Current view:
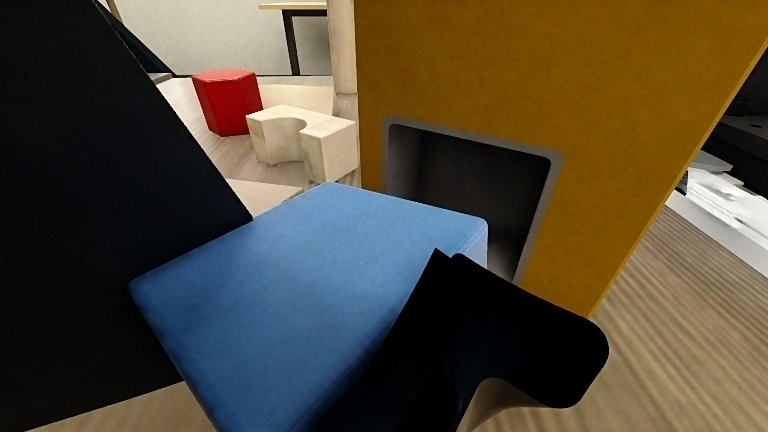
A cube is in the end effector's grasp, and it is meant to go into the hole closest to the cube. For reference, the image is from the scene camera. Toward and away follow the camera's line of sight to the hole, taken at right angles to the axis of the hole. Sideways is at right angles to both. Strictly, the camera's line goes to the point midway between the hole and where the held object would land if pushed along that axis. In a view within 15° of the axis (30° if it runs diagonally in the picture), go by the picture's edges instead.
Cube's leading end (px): (402,271)
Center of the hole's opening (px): (451,205)
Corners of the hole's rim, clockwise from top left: (387,121), (557,159), (510,284), (386,234)
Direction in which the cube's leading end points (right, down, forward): [0.65, -0.44, 0.62]
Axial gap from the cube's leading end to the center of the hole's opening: 28 mm
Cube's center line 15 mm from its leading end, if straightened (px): (345,342)
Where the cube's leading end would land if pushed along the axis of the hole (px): (462,195)

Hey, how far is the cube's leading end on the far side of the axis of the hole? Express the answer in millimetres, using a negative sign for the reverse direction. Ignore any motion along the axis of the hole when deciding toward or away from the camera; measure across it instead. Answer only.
-4

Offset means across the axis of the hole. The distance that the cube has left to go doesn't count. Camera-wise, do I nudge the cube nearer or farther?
farther

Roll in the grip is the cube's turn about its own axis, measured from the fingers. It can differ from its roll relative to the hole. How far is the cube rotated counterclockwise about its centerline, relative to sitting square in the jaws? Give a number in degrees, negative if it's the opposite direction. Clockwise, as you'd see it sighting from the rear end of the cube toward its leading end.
7

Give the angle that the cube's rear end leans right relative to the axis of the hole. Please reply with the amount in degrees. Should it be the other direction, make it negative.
-8

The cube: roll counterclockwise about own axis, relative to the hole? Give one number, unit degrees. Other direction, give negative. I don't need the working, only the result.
11

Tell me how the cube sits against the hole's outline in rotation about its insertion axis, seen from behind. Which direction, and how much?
Counterclockwise, 11 degrees
